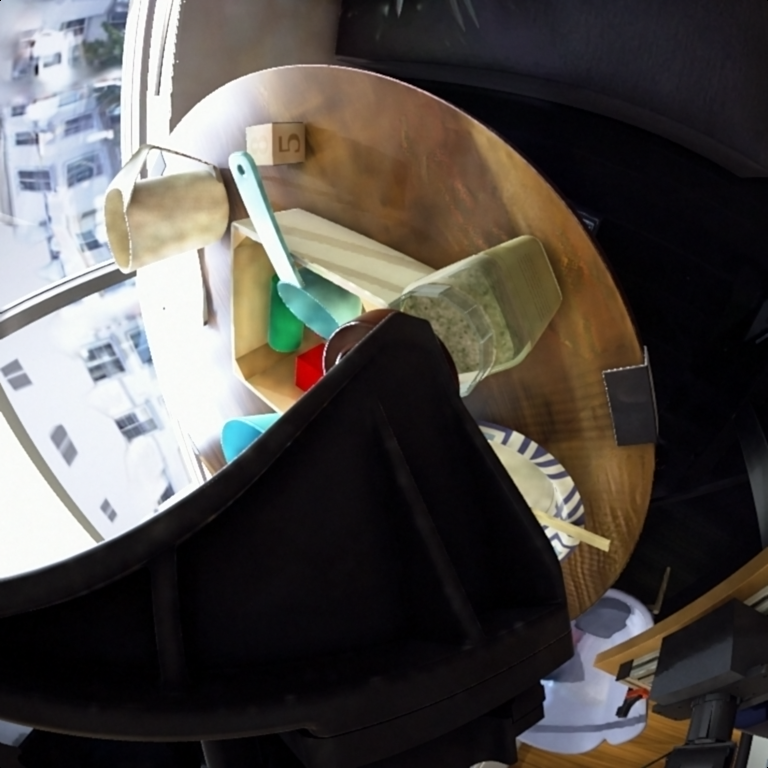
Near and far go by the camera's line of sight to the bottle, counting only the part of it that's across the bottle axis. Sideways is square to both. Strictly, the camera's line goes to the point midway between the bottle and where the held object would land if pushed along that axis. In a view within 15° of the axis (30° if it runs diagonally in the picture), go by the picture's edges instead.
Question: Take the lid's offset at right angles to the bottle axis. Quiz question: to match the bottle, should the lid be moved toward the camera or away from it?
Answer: Toward it
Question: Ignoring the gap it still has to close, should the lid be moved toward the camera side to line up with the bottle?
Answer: Yes
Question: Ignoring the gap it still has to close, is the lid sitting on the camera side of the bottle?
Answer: No
